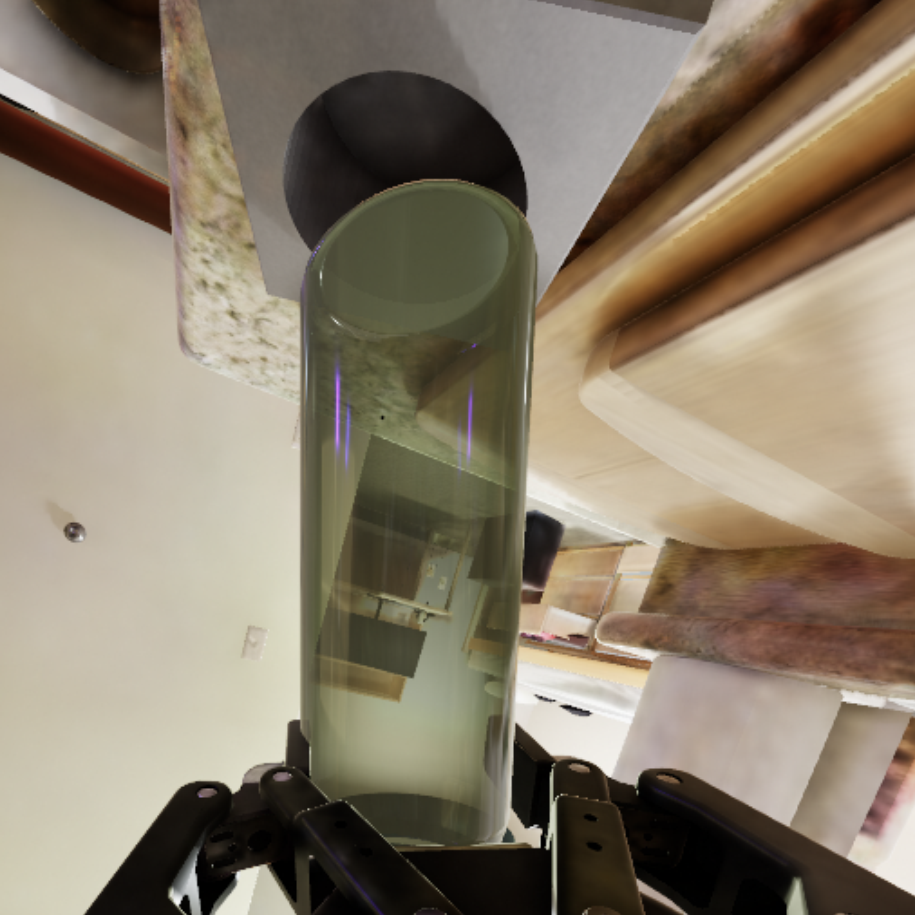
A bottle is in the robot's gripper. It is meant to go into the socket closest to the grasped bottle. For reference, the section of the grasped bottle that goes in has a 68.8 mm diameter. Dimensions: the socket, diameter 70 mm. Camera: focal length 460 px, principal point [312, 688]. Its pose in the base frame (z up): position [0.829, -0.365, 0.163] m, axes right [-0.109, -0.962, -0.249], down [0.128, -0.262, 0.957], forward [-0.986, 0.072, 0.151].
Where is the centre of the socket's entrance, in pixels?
[400, 216]
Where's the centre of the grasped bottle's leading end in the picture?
[413, 274]
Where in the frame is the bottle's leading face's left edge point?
[311, 273]
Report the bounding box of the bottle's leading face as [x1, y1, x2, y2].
[311, 171, 524, 340]
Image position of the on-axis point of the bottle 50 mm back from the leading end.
[409, 447]
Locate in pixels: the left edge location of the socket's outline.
[282, 181]
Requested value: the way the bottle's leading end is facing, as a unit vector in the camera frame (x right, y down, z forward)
[0.00, -0.99, -0.11]
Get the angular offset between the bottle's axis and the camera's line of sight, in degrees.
54.7 degrees
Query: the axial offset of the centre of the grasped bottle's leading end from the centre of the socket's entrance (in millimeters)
10.7 mm
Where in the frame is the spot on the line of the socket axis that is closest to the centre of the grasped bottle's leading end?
[389, 257]
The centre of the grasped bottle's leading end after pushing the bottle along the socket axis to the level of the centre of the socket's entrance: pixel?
[423, 235]
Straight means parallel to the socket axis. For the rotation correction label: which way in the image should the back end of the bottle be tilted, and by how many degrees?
Left, 14.3°
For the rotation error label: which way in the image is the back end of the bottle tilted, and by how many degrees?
Right, 14.3°
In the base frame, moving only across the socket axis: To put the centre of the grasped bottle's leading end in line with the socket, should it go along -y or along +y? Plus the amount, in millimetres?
+y, 7.5 mm
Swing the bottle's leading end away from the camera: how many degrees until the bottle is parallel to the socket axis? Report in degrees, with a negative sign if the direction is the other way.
-2.8
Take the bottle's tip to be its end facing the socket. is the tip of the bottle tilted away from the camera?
yes
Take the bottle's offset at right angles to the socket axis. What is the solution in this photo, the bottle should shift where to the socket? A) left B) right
A
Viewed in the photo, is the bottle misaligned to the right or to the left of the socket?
Right
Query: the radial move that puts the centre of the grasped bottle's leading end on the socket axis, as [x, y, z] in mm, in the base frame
[4.8, 7.5, 0.0]
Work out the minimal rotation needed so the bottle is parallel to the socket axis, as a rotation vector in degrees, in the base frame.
[-14, -1, 0]
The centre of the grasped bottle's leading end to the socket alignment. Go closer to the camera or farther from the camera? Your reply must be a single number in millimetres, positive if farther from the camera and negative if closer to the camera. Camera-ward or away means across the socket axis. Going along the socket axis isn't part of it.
-3.9
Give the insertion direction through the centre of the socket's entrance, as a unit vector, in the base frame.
[0.00, 0.00, -1.00]
